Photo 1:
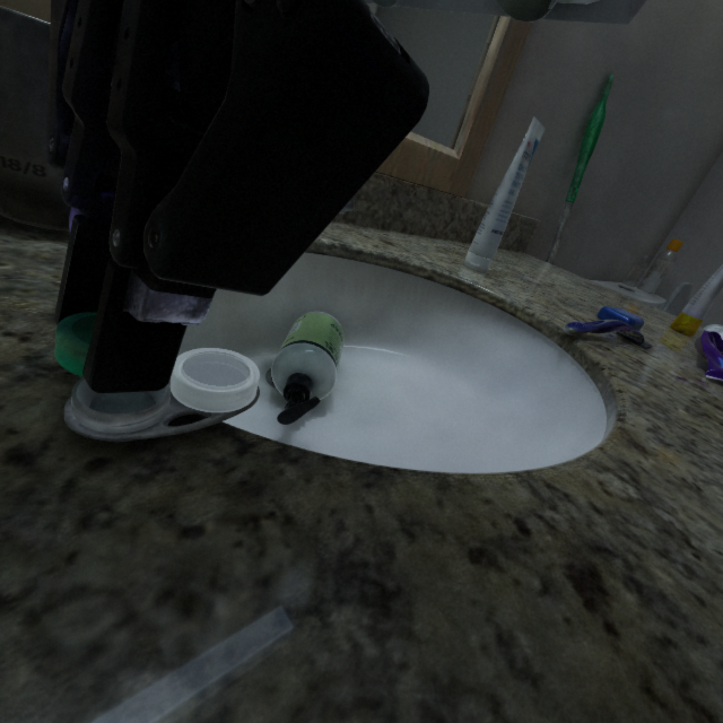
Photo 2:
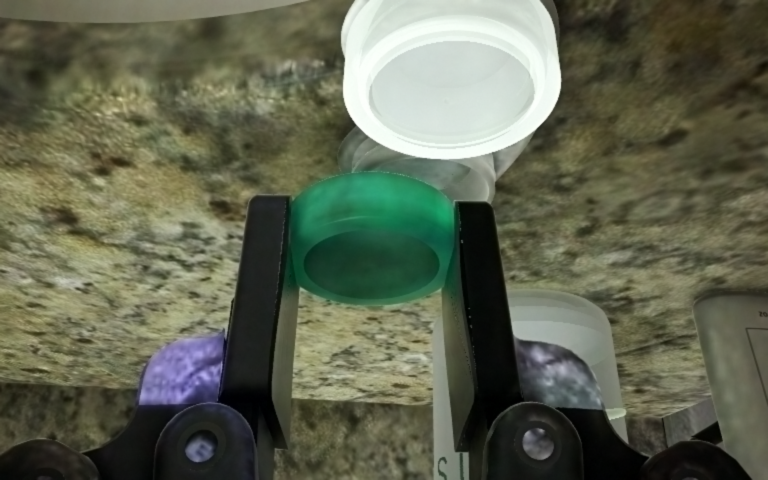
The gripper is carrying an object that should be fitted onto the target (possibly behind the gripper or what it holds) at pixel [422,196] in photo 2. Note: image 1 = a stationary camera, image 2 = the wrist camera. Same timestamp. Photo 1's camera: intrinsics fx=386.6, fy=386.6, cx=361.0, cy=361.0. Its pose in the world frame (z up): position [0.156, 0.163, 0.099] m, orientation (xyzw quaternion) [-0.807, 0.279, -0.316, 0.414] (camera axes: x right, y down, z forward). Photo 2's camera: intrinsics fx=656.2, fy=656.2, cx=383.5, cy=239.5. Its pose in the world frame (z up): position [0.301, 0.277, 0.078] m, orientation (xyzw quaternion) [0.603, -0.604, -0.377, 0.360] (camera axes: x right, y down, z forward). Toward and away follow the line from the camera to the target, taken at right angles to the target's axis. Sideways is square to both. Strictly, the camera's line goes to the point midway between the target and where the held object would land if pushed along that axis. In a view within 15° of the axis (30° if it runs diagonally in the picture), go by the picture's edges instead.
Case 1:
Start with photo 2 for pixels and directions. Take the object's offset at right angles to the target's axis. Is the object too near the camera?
Yes

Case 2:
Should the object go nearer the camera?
No

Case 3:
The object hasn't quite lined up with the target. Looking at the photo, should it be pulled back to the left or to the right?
It should be pulled back to the right.

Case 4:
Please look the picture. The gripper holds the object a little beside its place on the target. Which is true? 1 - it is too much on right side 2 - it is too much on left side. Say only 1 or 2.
2

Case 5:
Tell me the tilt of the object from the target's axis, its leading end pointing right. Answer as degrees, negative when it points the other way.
-2

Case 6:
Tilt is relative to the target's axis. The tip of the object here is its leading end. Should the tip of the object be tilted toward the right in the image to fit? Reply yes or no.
yes

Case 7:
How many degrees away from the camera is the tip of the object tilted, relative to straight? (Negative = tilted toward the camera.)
6°

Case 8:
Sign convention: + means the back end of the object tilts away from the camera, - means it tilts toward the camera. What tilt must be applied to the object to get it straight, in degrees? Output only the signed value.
+6
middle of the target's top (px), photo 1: (124, 388)
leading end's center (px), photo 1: (115, 356)
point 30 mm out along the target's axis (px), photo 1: (123, 302)
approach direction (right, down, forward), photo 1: [-0.28, 0.84, 0.46]
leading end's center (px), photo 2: (371, 224)
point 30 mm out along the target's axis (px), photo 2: (423, 352)
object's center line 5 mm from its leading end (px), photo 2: (371, 247)
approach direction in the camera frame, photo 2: [0.02, -0.89, 0.46]
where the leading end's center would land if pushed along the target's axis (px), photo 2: (372, 193)
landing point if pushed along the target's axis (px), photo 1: (115, 373)
